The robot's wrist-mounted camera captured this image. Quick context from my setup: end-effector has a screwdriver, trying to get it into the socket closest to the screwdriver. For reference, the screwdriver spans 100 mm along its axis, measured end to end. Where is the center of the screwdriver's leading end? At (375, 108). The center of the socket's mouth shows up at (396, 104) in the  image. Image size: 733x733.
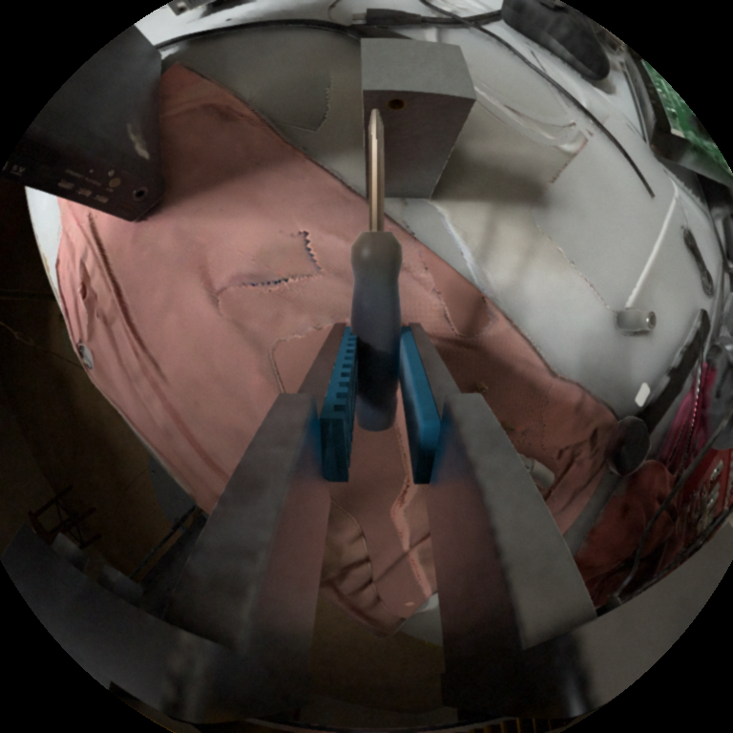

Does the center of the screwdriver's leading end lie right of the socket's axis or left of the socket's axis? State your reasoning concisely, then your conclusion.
Leading end at (375, 108), socket at (396, 104)
Gap along the axis ≈ 1.8 mm
Pushed straight in, it lands at (375, 104)
Its miss has a component of 20.6 px left
Scale that way ≈ 3.73 px/mm
Offset = 20.6 / 3.73 = 5.5 mm
Final answer: left
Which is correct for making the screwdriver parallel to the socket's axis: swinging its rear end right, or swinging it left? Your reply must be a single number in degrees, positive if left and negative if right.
-2
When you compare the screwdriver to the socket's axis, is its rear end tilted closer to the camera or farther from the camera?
farther
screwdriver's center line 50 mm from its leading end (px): (377, 280)
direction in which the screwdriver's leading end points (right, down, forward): [-0.01, -0.88, -0.47]
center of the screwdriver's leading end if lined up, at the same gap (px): (396, 108)
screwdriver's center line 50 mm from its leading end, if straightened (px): (381, 281)
